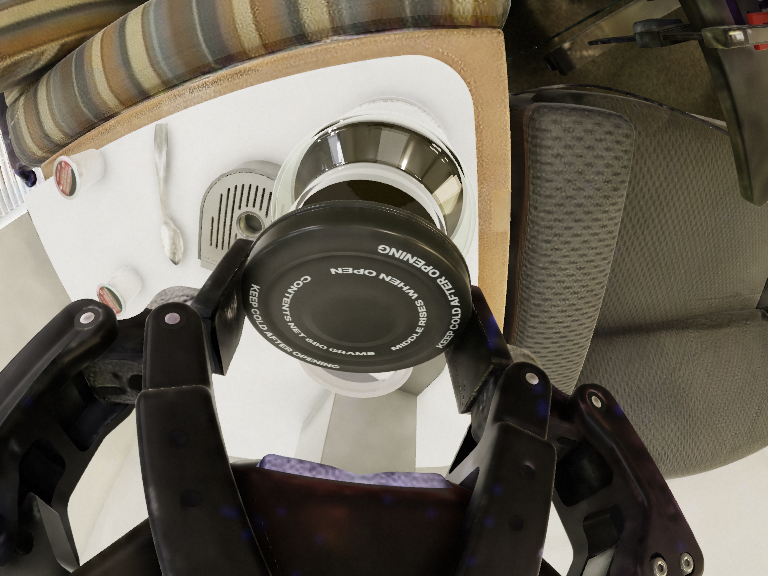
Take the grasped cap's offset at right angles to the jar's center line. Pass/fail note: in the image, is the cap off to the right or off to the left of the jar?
Off to the right
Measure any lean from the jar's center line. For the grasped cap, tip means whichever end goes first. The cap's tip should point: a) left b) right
b
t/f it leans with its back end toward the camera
false
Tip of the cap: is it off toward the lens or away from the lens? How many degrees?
Toward the lens, 13°
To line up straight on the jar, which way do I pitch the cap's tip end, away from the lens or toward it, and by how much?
Away from the lens, 13°
